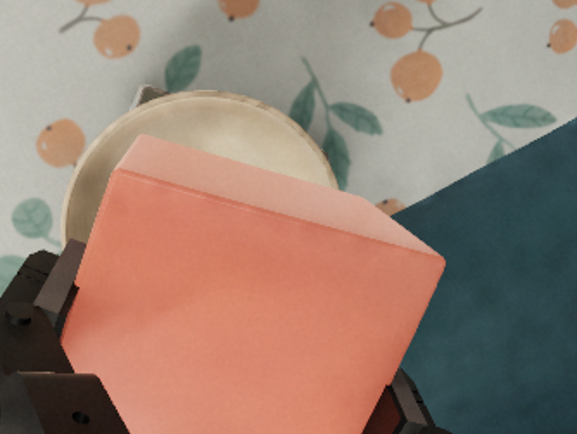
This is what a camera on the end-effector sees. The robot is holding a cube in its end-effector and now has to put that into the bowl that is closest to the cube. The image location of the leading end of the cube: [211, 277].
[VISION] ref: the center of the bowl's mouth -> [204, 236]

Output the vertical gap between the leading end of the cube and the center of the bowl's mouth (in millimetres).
63.8

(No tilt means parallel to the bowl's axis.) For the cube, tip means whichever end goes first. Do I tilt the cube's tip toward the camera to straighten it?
Yes.

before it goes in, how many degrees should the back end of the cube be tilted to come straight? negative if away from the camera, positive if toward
-2°

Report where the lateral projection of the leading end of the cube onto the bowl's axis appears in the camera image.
[213, 295]

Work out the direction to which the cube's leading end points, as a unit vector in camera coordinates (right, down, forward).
[-0.11, -0.15, 0.98]

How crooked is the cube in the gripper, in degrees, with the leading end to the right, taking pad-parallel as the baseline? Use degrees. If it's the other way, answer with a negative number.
0

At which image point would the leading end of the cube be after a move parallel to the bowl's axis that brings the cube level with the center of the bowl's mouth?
[202, 222]

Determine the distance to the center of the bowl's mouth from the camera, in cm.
25.9 cm

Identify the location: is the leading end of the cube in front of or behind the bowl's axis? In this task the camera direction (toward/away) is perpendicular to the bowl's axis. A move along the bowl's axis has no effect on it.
in front

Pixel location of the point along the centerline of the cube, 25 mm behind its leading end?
[215, 306]

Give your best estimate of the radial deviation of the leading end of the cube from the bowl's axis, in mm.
6.0
